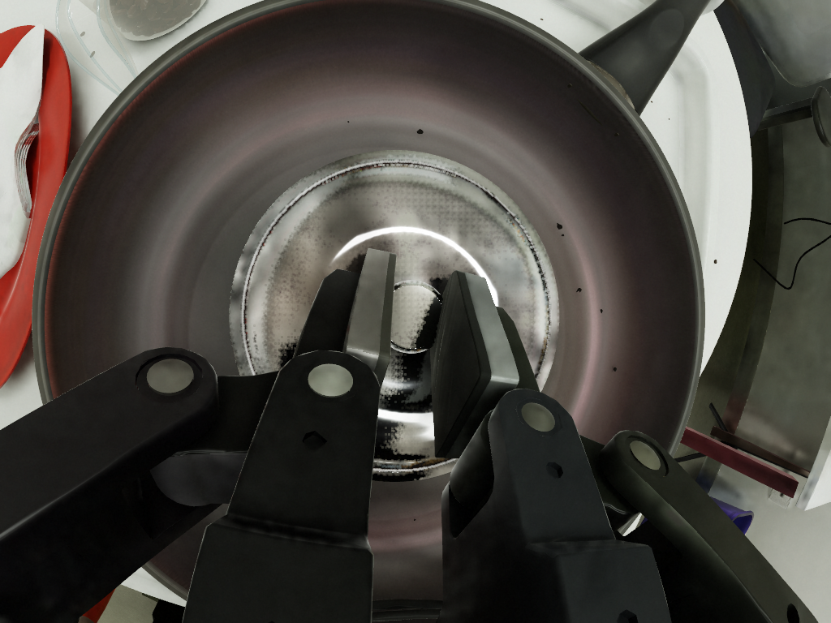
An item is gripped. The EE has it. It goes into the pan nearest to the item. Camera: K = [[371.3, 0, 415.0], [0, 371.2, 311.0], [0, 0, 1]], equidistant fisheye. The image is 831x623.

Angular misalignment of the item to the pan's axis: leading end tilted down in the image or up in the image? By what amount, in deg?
6° down
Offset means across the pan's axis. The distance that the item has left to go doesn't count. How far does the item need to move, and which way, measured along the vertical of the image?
25.2 mm toward the bottom
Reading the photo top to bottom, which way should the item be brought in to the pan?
Toward the bottom
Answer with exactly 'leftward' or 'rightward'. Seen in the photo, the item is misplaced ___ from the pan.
leftward
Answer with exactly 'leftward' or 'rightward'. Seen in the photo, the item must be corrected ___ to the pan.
rightward
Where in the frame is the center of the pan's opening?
(403, 385)
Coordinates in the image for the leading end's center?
(402, 316)
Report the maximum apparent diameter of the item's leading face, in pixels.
329
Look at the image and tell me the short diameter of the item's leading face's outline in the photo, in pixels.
325
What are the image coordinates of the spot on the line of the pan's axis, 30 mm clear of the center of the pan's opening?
(420, 418)
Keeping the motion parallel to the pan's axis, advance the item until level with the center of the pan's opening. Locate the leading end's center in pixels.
(394, 310)
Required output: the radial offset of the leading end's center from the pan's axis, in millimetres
25.3
